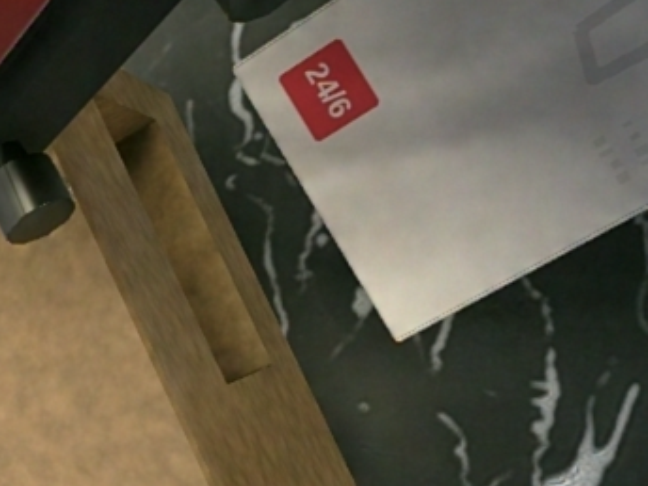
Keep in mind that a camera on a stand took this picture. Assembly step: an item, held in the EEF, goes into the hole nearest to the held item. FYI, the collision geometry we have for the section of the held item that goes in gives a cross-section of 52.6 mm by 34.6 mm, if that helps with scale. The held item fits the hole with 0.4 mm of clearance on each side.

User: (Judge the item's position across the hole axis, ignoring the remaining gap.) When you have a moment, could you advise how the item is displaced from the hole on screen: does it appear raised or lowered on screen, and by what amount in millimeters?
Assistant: Lowered, 7 mm
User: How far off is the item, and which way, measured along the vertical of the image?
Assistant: 7 mm toward the bottom
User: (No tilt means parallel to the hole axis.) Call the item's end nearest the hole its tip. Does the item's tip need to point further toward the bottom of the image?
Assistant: No
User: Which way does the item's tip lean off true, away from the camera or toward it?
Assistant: Toward
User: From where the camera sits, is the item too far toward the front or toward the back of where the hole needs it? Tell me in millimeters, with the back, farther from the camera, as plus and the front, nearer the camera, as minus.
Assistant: +8 mm
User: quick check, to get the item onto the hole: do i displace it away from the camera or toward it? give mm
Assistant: toward the camera, 8 mm
